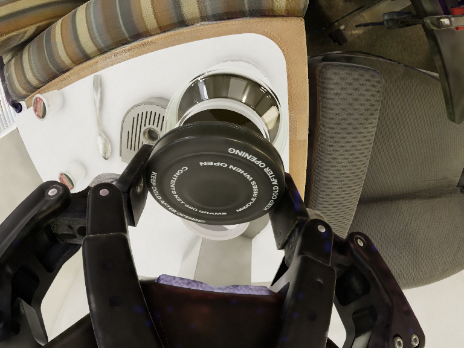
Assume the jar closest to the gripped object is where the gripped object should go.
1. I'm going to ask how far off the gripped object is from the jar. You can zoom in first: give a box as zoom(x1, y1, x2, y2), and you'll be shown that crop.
zoom(110, 30, 320, 240)
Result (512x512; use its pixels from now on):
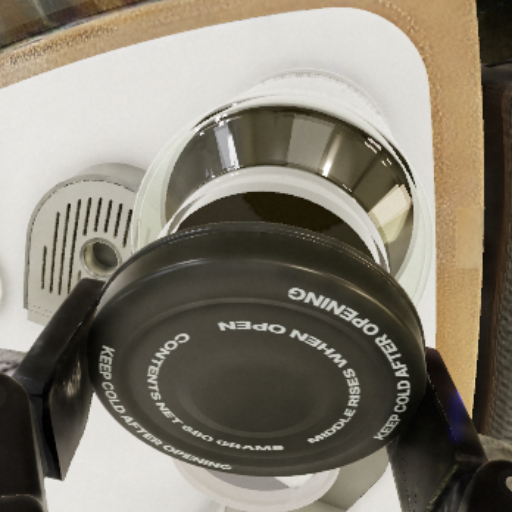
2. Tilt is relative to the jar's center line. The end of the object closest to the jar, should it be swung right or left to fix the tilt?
It should be swung right.
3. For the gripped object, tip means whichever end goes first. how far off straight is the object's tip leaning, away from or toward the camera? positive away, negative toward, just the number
-13°
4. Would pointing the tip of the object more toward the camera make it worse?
Yes
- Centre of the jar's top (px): (265, 305)
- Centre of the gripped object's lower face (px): (256, 359)
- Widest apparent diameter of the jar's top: 250 px
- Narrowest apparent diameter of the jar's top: 218 px
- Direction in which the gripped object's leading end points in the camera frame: [0.03, -0.75, 0.66]
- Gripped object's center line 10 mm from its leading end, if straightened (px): (249, 390)
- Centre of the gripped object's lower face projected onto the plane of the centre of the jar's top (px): (268, 307)
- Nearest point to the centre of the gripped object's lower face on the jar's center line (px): (252, 357)
